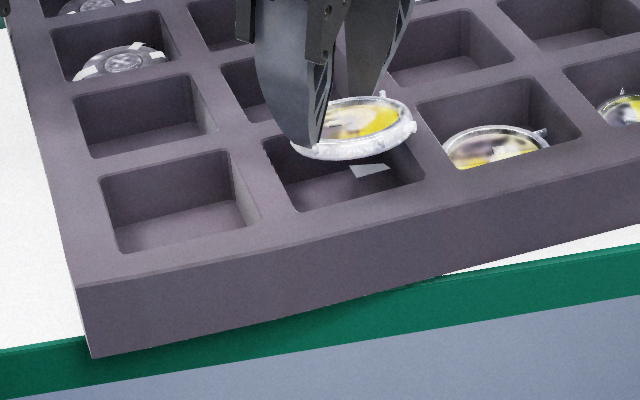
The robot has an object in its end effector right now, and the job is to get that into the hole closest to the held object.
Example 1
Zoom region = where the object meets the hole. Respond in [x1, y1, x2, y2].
[180, 0, 470, 290]
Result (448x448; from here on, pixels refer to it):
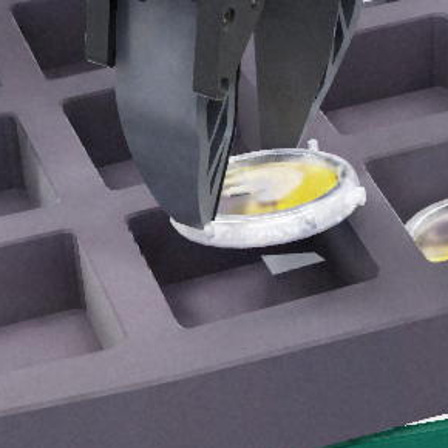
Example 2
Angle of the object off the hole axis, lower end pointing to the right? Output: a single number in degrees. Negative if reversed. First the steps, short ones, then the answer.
Lower end at x=266, y=210
10 mm back along its center line: x=262, y=179
If it were straight, that would be at x=264, y=181
The difference has a component of 2.1 px to the left
At about 3.44 px/mm, that's 2.1 / 3.44 = 0.6 mm
Its back end leans asin(0.6 / 10) = 3° that way, so its lower end points to the right
Final answer: +3
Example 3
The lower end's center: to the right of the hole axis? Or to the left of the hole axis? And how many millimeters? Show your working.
Lower end at x=266, y=210, hole at x=250, y=247
Gap along the axis ≈ 8.1 mm
Pushed straight in, it lands at x=268, y=233
Its miss has a component of 18.9 px to the right
Scale that way ≈ 3.4 px/mm
Offset = 18.9 / 3.4 = 5.6 mm
Final answer: 5.6 mm right
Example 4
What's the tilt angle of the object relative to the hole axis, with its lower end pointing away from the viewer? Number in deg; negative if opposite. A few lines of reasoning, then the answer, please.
If it were straight, the object would be seen about 57° from end-on
It's seen about 67° from end-on
Its back end leans 67 - 57 = 10° away from the viewer, so its lower end points toward the viewer
Final answer: -10
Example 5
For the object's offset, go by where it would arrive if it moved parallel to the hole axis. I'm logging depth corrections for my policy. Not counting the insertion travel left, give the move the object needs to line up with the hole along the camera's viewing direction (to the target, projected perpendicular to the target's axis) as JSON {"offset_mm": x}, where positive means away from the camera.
{"offset_mm": -6.4}
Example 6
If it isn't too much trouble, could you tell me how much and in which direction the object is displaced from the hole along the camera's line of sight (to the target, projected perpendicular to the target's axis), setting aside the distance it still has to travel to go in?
6.4 mm away from the camera
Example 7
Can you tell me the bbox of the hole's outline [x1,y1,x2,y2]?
[122, 172, 387, 330]
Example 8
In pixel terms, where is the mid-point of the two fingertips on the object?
x=254, y=197
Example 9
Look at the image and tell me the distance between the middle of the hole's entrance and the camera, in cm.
59.9 cm
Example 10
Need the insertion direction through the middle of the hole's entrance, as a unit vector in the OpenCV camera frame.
[0.08, 0.81, 0.58]
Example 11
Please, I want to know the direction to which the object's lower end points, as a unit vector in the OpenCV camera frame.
[0.15, 0.89, 0.43]
